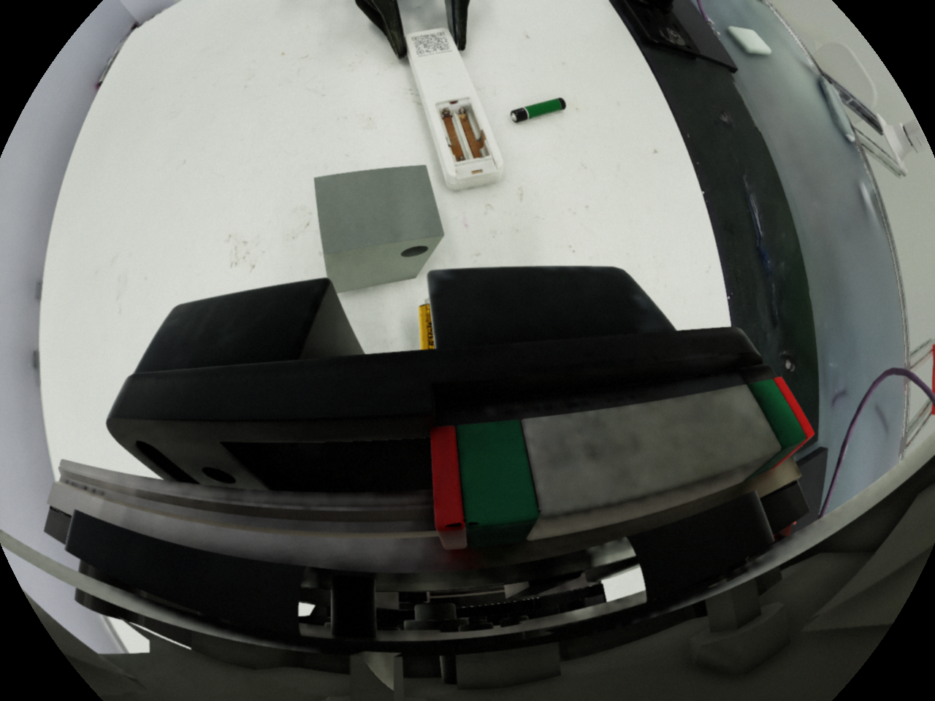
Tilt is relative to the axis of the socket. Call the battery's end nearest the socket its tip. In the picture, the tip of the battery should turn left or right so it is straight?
left
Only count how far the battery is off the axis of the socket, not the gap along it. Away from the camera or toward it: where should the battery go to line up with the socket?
Toward it
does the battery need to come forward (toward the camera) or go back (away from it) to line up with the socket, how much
forward, 2.4 mm
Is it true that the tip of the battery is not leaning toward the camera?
Yes
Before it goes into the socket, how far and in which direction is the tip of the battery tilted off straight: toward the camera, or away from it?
5° away from the camera
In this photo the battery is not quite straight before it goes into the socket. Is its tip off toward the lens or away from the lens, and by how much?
Away from the lens, 5°
